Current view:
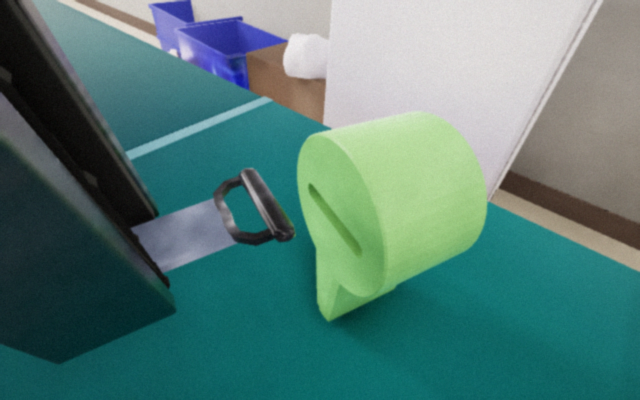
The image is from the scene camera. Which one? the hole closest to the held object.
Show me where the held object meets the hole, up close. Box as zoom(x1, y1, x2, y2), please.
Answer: zoom(110, 20, 470, 380)
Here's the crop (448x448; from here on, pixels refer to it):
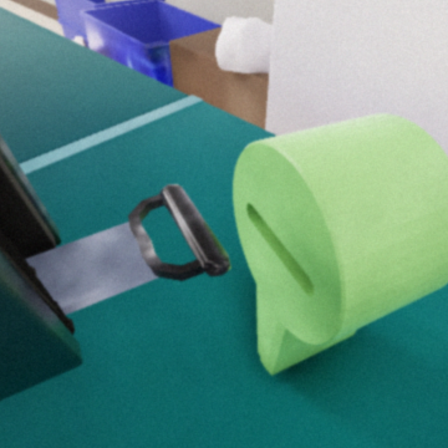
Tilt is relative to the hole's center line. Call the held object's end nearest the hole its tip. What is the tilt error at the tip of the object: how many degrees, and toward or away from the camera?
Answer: 6° toward the camera
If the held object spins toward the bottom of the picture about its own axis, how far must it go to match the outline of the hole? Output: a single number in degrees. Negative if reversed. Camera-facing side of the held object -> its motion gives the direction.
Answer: 4
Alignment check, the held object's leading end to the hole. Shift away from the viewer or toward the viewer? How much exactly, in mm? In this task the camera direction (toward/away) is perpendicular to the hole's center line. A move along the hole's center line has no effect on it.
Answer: away, 8.0 mm
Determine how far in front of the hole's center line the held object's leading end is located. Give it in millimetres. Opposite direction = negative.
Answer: 8.0
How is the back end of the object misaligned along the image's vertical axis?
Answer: Tilted down
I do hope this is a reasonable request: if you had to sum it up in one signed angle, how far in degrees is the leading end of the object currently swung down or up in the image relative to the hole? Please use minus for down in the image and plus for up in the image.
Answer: +6°
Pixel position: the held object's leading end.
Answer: [203, 220]
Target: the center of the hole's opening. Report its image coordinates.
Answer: [276, 245]
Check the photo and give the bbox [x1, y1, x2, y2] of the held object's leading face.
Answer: [179, 182, 234, 268]
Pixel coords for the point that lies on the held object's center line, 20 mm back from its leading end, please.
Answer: [94, 266]
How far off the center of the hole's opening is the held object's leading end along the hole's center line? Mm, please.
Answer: 15.9 mm
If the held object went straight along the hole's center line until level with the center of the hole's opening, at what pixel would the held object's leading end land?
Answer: [278, 197]
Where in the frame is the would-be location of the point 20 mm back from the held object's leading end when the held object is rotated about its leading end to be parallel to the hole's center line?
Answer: [89, 254]
